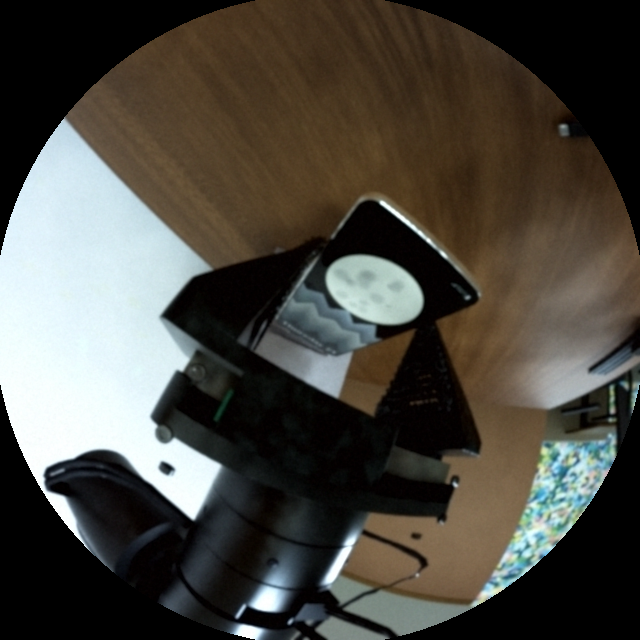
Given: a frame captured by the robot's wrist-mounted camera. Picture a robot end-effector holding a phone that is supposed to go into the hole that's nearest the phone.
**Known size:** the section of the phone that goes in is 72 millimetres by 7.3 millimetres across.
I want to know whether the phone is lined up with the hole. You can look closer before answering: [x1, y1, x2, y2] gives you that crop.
[220, 170, 510, 460]
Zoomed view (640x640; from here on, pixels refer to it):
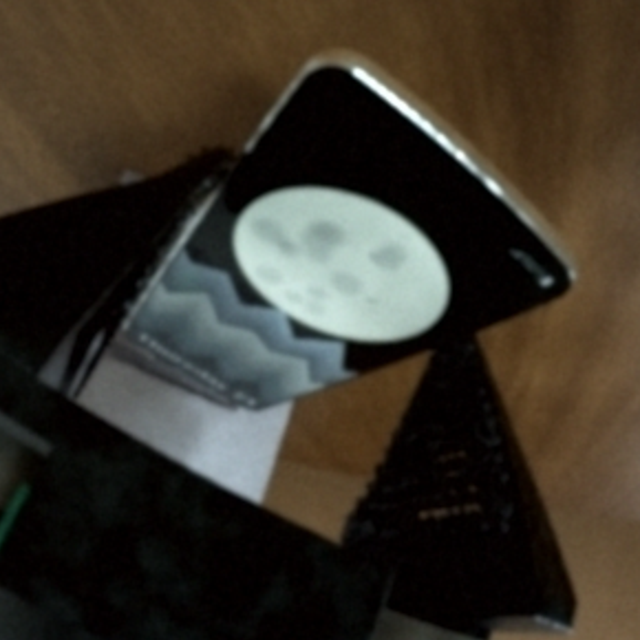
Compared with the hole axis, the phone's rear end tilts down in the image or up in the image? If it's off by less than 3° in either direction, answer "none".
none
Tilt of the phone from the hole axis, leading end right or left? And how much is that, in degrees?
2° left
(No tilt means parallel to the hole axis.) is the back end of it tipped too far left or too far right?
right
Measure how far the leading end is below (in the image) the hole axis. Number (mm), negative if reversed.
2
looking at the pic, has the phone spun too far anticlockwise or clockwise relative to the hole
clockwise
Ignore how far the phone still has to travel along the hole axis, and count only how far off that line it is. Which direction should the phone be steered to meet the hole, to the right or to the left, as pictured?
It should be steered to the right.
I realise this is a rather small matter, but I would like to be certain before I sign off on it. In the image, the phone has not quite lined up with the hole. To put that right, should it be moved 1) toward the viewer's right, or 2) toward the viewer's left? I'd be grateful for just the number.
1
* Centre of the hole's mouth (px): (176, 377)
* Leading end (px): (190, 369)
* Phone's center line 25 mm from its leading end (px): (210, 355)
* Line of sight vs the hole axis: 18°
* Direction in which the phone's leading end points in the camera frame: [-0.37, 0.29, 0.88]
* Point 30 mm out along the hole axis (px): (193, 366)
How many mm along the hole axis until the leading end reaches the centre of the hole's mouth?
Unclear at this size: roughly 9 to 35 mm. A closer look would settle it.
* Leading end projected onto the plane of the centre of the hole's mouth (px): (173, 380)
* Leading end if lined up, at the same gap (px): (194, 365)
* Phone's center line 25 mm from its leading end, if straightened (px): (208, 357)
